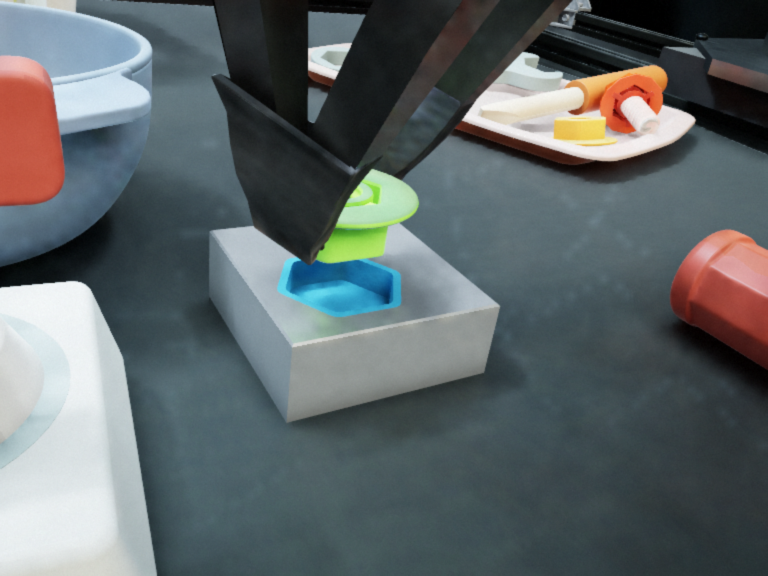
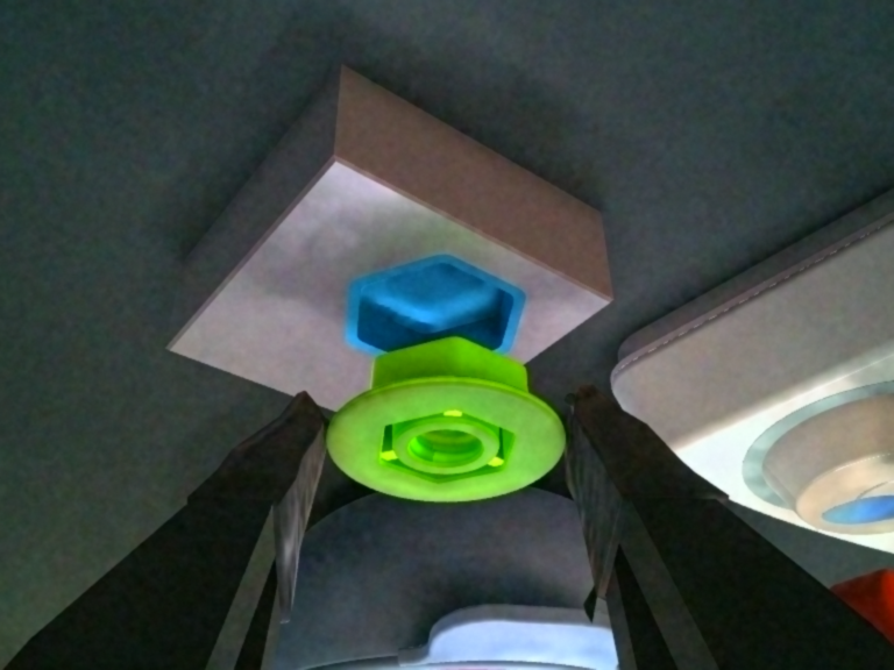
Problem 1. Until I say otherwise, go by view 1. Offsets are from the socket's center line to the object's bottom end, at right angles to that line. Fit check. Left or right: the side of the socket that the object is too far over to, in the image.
Left
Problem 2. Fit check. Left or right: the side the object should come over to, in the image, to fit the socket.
Right
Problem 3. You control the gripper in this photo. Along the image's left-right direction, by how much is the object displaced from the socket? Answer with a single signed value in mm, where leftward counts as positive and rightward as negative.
+3 mm
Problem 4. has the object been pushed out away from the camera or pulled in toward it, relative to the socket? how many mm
pulled in toward the camera, 1 mm
